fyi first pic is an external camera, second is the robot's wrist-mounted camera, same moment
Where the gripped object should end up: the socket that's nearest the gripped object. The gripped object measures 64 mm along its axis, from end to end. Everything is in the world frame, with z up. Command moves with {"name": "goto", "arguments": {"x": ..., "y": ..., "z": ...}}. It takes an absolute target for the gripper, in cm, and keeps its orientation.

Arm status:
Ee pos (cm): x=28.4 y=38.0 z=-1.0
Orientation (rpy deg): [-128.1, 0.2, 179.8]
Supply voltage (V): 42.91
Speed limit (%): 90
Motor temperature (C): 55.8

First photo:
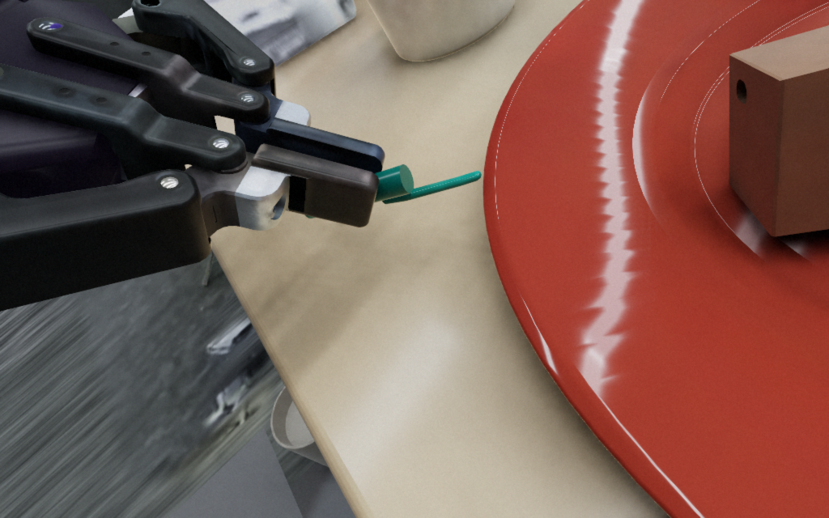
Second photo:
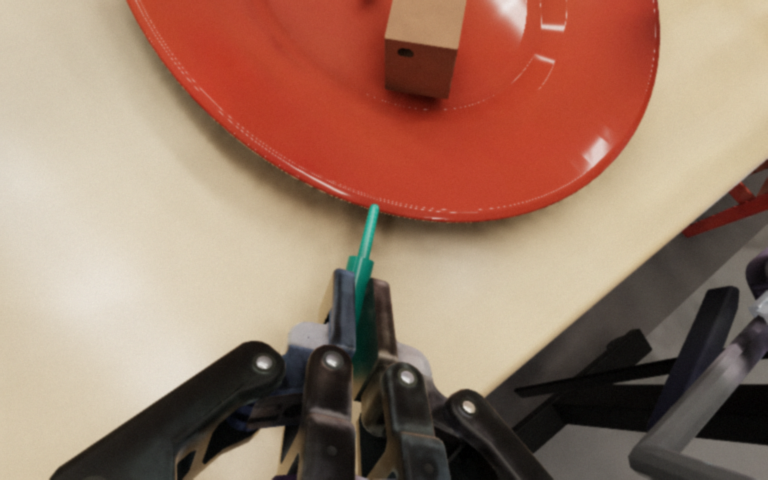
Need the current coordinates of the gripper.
x=28.4 y=38.0 z=-1.0
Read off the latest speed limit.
90%
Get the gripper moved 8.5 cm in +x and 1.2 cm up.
{"name": "goto", "arguments": {"x": 36.9, "y": 38.0, "z": 0.2}}
